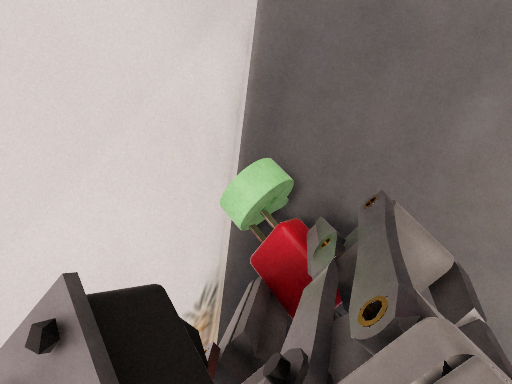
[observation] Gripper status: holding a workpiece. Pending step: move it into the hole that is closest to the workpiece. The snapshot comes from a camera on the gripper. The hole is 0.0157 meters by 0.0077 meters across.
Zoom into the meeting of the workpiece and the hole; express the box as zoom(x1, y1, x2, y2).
zoom(200, 150, 330, 280)
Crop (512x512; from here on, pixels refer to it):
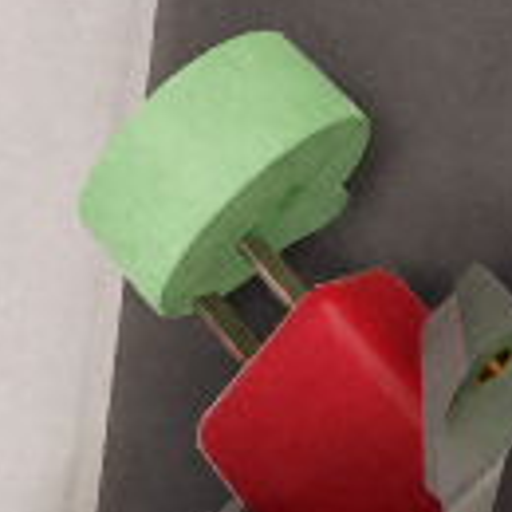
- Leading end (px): (224, 268)
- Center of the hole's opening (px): (267, 220)
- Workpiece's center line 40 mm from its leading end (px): (403, 477)
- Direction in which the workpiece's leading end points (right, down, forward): [-0.62, -0.69, 0.38]
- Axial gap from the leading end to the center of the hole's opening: 1.8 mm
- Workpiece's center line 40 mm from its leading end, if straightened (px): (410, 472)
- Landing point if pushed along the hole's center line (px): (217, 260)
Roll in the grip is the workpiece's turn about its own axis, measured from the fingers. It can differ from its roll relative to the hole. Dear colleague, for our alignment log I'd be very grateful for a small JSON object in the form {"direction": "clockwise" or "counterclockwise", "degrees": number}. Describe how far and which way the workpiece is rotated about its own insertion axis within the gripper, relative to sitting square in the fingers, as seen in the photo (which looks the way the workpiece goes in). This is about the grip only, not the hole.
{"direction": "counterclockwise", "degrees": 15}
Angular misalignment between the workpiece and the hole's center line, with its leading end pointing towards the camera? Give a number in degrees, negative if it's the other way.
-4
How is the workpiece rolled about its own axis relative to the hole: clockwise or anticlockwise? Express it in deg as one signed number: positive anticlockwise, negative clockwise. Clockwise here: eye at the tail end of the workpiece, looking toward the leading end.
10
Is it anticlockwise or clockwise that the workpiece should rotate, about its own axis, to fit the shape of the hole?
Clockwise
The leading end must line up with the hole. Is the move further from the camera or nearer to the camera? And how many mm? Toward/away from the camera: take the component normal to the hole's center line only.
Unclear from this view: probably between 0.0 mm and 10.0 mm further. I'd look again from closer, or from another side.
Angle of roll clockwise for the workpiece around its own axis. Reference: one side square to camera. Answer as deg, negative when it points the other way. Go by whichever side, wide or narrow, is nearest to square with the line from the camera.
-32
